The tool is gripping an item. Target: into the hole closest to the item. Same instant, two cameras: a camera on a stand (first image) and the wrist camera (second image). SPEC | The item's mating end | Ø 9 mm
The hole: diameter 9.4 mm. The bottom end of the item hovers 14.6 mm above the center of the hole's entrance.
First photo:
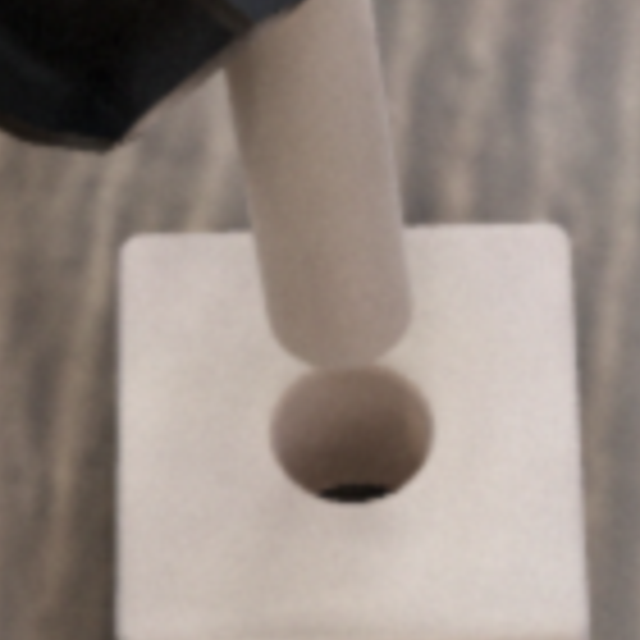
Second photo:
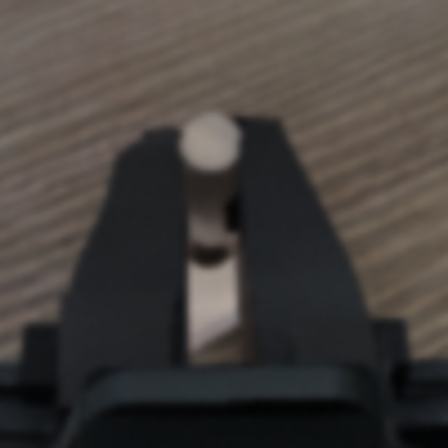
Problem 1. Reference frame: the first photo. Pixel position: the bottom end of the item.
(340, 308)

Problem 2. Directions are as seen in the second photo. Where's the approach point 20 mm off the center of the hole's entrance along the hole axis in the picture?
(208, 213)

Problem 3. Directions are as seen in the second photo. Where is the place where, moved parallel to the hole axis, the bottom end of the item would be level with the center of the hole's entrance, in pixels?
(211, 244)

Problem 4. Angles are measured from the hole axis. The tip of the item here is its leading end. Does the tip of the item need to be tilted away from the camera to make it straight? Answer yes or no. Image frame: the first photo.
yes

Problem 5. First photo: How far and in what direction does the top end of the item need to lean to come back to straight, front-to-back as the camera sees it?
2° toward the camera

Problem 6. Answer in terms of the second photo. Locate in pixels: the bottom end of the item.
(211, 223)

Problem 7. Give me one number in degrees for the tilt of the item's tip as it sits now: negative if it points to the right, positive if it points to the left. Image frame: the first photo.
-3°

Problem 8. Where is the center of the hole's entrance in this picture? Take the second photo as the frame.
(209, 243)

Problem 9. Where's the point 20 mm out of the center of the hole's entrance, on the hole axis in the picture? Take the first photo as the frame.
(345, 258)

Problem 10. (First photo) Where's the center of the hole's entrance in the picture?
(351, 428)

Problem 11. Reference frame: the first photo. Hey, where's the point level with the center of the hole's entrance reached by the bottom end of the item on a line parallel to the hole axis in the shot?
(345, 432)

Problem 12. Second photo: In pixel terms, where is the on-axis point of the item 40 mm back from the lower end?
(209, 158)
